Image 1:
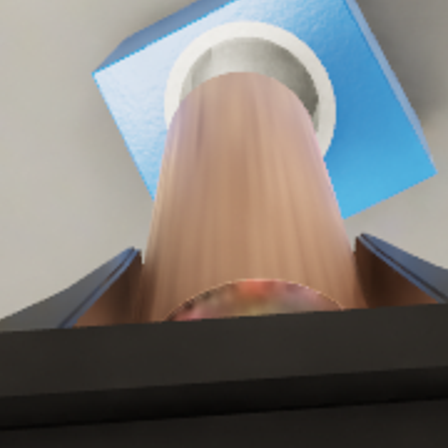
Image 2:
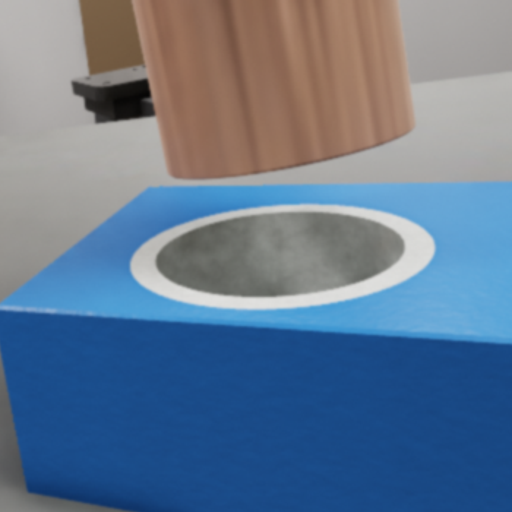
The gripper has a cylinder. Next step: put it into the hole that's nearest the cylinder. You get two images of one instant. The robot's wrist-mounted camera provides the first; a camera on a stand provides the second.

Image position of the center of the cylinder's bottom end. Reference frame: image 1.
(240, 147)
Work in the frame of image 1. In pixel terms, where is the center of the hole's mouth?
(248, 108)
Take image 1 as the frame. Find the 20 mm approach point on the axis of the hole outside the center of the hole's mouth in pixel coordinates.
(241, 135)
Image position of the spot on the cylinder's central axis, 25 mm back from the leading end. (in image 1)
(243, 191)
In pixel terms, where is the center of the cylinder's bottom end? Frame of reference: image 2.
(286, 149)
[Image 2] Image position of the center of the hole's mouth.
(275, 249)
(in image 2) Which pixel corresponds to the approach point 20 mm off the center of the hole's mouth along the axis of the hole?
(268, 145)
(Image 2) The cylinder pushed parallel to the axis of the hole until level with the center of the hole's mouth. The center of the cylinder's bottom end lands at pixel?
(292, 243)
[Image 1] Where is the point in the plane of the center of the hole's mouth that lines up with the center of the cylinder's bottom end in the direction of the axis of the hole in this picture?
(247, 121)
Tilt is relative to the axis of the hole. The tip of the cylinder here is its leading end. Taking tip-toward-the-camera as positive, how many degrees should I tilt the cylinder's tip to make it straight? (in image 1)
2 degrees
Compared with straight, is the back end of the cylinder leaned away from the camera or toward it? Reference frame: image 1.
Toward the camera
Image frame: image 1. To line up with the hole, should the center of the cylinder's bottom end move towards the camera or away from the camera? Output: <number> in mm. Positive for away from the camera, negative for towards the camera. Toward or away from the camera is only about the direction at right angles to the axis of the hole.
-4
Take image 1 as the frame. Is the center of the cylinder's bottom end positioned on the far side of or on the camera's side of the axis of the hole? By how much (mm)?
4 mm to the far side
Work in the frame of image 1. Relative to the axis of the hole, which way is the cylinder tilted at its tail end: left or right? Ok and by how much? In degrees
8 degrees right
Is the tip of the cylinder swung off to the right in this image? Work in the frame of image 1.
No.
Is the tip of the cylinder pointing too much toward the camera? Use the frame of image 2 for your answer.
Yes
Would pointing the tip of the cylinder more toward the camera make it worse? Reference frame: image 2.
Yes
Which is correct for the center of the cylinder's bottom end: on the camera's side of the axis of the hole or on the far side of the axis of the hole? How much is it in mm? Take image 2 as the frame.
3 mm to the far side
